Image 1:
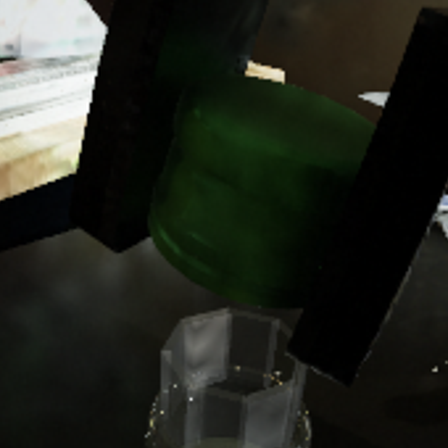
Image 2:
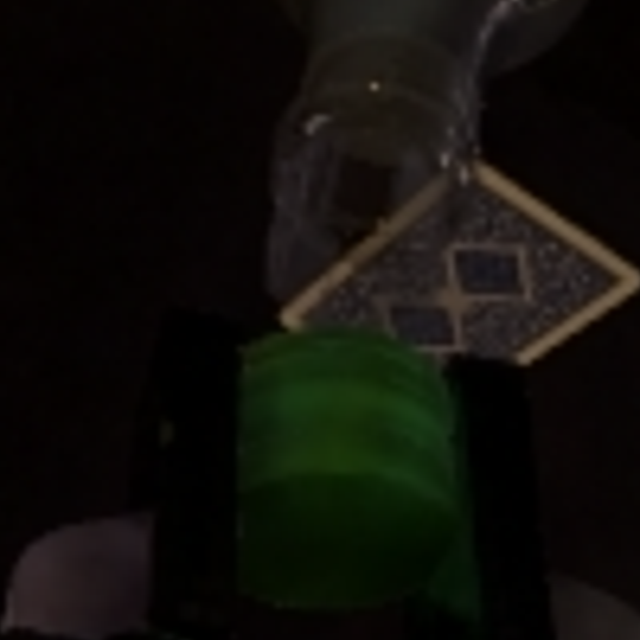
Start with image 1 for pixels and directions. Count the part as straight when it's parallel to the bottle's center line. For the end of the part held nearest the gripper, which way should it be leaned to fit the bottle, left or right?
left
